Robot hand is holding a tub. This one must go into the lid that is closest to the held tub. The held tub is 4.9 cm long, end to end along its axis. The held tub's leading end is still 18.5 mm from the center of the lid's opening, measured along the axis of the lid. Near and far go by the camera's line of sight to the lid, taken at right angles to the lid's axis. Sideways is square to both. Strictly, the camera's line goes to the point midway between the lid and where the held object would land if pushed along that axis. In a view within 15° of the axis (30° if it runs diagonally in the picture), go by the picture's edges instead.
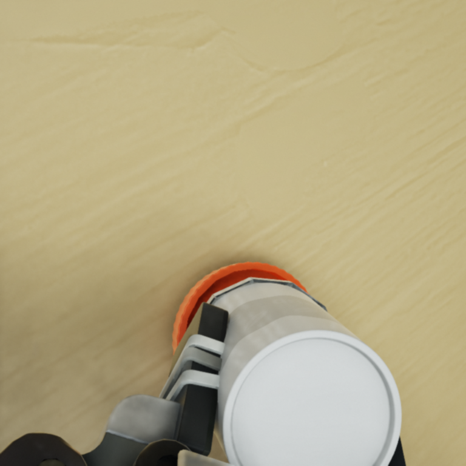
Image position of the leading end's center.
(261, 354)
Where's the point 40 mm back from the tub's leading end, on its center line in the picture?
(301, 404)
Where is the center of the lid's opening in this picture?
(253, 340)
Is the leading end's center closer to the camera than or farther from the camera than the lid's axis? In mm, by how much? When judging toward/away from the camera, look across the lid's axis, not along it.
closer, 4.3 mm
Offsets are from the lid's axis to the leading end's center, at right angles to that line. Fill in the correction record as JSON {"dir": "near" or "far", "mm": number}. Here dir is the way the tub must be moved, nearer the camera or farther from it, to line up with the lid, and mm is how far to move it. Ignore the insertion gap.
{"dir": "far", "mm": 4.3}
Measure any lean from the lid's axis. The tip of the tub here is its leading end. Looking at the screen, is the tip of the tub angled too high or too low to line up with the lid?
Too high
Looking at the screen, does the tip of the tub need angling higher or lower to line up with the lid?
Lower
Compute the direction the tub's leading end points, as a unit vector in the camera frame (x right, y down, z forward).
[-0.16, -0.03, 0.99]
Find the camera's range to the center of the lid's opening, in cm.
16.9 cm
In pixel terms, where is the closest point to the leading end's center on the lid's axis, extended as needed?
(277, 348)
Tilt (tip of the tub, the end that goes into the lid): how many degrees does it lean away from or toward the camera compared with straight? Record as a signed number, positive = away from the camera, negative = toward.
8.1°
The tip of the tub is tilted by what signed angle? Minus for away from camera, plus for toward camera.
-8.1°
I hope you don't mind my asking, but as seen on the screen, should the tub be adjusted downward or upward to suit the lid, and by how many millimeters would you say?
Upward, 3.1 mm
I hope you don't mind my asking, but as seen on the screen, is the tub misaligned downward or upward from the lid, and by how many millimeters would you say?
Downward, 3.1 mm
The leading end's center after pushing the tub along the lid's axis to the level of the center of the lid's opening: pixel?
(238, 345)
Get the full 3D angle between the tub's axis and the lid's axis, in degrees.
12.4 degrees
